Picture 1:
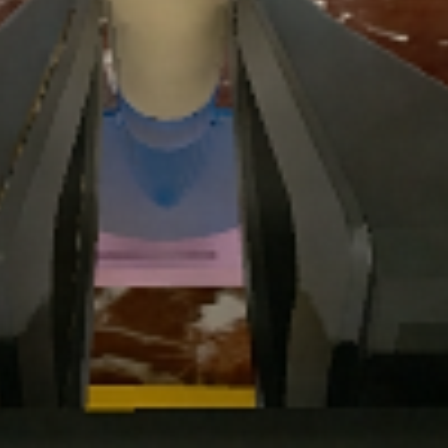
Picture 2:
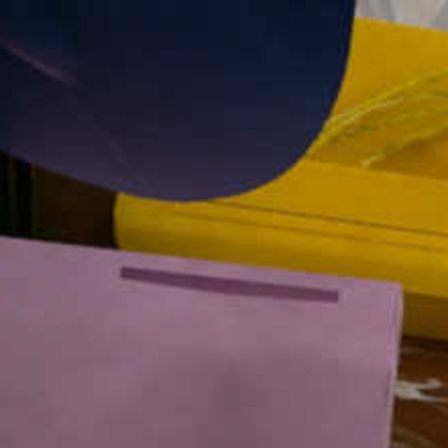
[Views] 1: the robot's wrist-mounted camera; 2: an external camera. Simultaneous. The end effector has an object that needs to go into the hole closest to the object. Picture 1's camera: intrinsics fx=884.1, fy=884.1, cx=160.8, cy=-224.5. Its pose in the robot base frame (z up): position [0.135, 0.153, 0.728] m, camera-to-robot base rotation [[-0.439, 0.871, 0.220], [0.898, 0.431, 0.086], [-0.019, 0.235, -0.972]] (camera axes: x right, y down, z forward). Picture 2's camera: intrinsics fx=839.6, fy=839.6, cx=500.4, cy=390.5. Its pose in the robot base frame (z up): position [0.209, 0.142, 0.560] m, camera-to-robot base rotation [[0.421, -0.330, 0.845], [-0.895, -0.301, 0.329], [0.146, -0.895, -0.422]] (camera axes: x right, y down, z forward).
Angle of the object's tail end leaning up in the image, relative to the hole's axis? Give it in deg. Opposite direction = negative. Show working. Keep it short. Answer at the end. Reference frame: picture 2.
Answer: Leading end at [162, 197]
30 mm back along its center line: [66, 74]
If it were straight, that would be at [69, 85]
The difference has a component of 11.7 px up in the image
At about 9.65 px/mm, that's 11.7 / 9.65 = 1.2 mm
Its tail end leans asin(1.2 / 30) = 2° that way, so its leading end points down in the image
So: 2

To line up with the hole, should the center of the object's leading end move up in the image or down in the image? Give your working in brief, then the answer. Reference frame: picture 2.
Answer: Leading end at [162, 197], hole at [230, 287]
Gap along the axis ≈ 29.8 mm
Pushed straight in, it lands at [215, 261]
Its miss has a component of 24.8 px up in the image
Scale that way ≈ 5.8 px/mm
Offset = 24.8 / 5.8 = 4.3 mm
So: down
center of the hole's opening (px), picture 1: [155, 254]
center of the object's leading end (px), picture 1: [164, 238]
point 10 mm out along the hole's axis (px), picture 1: [155, 244]
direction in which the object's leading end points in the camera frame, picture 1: [0.00, 0.65, 0.76]
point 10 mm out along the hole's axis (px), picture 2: [216, 270]
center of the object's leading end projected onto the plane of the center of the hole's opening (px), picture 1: [166, 269]
